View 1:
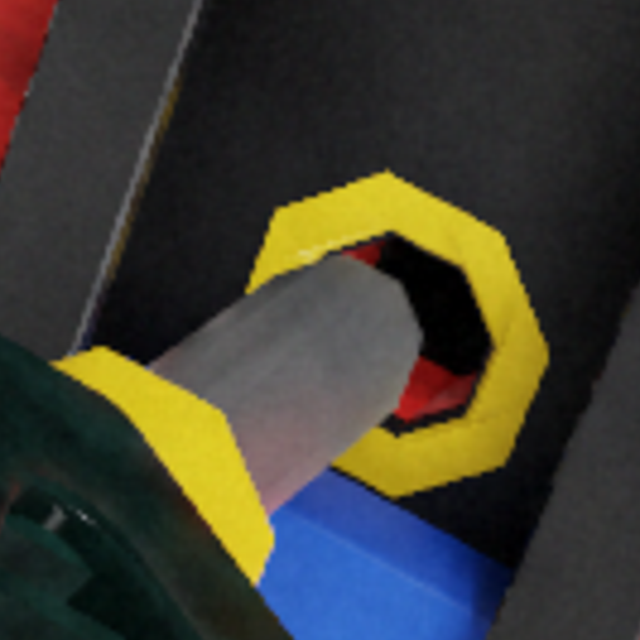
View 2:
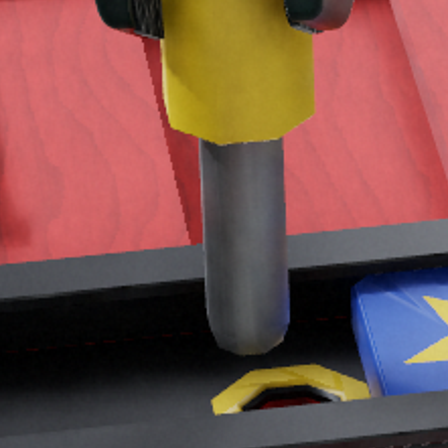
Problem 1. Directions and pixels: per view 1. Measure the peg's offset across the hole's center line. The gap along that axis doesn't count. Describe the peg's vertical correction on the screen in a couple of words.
Move it down

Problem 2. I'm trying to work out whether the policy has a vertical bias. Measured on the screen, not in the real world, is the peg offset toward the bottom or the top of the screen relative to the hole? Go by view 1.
Top

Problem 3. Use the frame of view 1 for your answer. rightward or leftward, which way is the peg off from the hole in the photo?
rightward
